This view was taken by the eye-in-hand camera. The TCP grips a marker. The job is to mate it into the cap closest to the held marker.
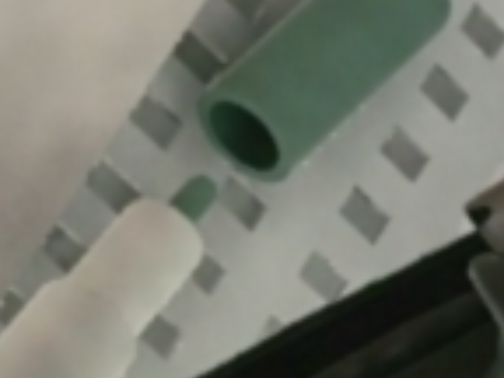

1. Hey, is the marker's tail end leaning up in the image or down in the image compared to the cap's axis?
Down

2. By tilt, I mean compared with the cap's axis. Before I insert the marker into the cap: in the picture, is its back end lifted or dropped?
Dropped
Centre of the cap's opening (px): (244, 136)
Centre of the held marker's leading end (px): (207, 182)
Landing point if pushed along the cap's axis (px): (277, 117)
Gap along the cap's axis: 11.9 mm

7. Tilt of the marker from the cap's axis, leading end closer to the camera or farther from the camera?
Farther

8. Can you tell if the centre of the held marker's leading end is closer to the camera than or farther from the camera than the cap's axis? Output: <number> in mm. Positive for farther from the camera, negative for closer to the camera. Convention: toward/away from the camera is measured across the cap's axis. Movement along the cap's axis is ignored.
-8.1

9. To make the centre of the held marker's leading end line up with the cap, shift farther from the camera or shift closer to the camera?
Farther
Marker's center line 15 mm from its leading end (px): (131, 271)
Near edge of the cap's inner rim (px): (261, 119)
